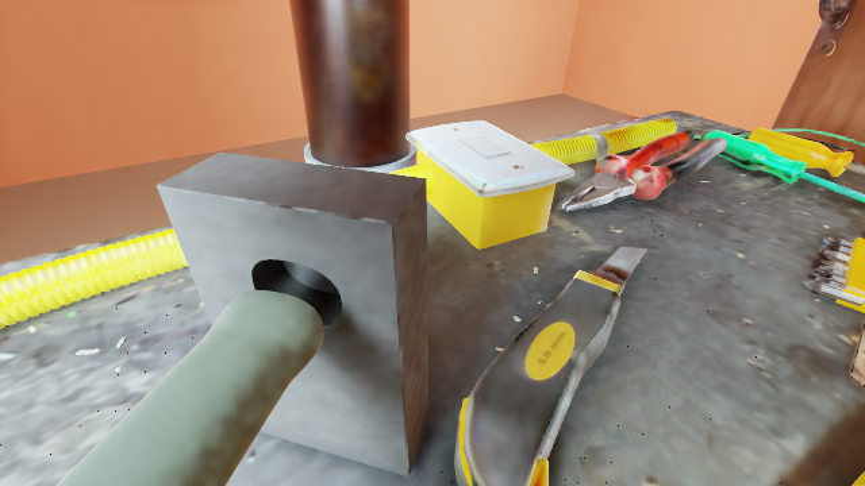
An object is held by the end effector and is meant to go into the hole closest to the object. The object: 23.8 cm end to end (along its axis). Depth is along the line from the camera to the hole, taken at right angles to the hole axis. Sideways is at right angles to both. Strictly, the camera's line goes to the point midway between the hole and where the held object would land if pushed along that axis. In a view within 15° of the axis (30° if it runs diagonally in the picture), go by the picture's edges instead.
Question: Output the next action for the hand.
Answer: Tilt the object's tail end 7° further from the camera, pivoting on its leading end. Shift the object 1.5 mm to the left. Then slide it straight in.
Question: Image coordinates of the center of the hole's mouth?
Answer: (296, 293)
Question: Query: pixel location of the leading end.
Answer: (282, 317)
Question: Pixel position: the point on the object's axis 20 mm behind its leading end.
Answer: (238, 371)
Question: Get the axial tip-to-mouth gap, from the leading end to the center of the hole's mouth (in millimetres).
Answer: 8.9 mm
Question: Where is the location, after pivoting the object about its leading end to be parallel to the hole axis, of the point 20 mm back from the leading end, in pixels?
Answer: (234, 375)
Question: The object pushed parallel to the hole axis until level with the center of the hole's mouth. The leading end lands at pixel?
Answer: (300, 297)
